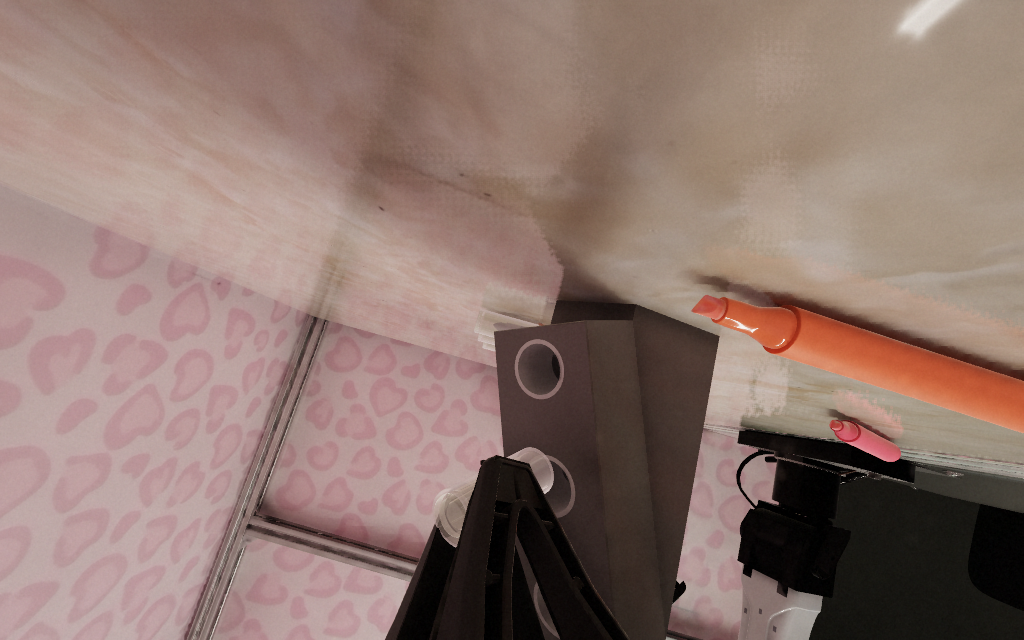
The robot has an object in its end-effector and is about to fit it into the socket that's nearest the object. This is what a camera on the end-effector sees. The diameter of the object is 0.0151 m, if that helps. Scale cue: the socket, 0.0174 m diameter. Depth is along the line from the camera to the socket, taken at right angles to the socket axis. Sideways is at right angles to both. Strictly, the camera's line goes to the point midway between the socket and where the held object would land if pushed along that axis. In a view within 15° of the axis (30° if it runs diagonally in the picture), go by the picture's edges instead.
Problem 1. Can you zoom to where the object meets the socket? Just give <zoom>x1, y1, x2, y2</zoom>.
<zoom>420, 370, 630, 580</zoom>
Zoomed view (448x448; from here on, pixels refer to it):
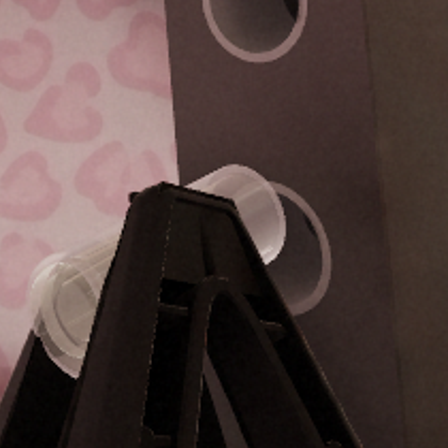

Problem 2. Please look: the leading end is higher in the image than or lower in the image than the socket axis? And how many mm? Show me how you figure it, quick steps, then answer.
Leading end at (243, 214), socket at (273, 247)
Gap along the axis ≈ 6.0 mm
Pushed straight in, it lands at (266, 203)
Its miss has a component of 42.3 px toward the top of the picture
Scale that way ≈ 6.82 px/mm
Offset = 42.3 / 6.82 = 6.2 mm
Answer: Higher, 6.2 mm

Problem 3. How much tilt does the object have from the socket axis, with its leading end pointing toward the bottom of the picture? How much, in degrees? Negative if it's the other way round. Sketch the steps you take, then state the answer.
Leading end at (243, 214)
30 mm back along its center line: (105, 294)
If it were straight, that would be at (105, 283)
The difference has a component of 9.4 px toward the bottom of the picture
At about 8.52 px/mm, that's 9.4 / 8.52 = 1.1 mm
Its rear end leans asin(1.1 / 30) = 2° that way, so its leading end points toward the top of the picture
Answer: -2
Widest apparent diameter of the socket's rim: 120 px
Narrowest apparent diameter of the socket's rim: 86 px
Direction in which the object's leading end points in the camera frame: [0.62, -0.04, 0.78]
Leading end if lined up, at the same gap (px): (252, 259)
